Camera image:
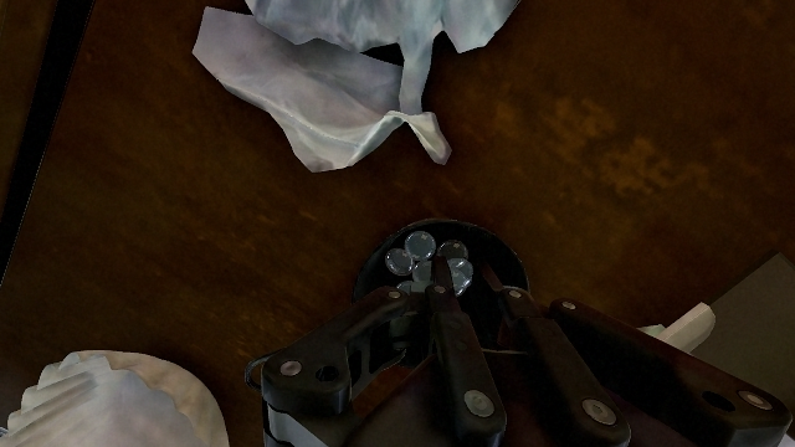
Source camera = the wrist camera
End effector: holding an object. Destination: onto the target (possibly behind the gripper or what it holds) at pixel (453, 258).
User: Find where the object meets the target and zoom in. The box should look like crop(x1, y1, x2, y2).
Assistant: crop(390, 200, 520, 330)
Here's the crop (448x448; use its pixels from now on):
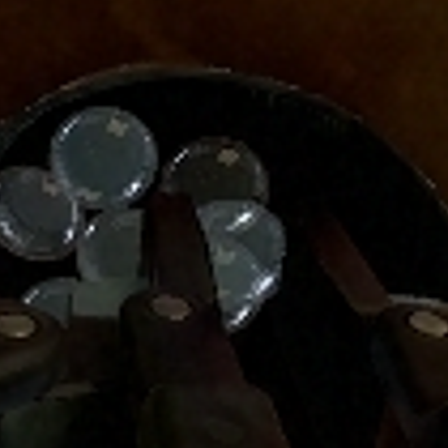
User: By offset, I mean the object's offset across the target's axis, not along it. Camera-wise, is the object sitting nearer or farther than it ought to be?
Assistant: farther
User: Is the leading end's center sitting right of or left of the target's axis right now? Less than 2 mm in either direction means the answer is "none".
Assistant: none
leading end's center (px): (226, 244)
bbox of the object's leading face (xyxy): [170, 195, 282, 291]
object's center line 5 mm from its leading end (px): (231, 260)
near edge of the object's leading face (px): (212, 197)
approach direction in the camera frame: [0.06, -0.28, 0.96]
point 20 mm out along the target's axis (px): (233, 251)
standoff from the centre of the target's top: 12.1 mm
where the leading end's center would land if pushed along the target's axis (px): (217, 214)
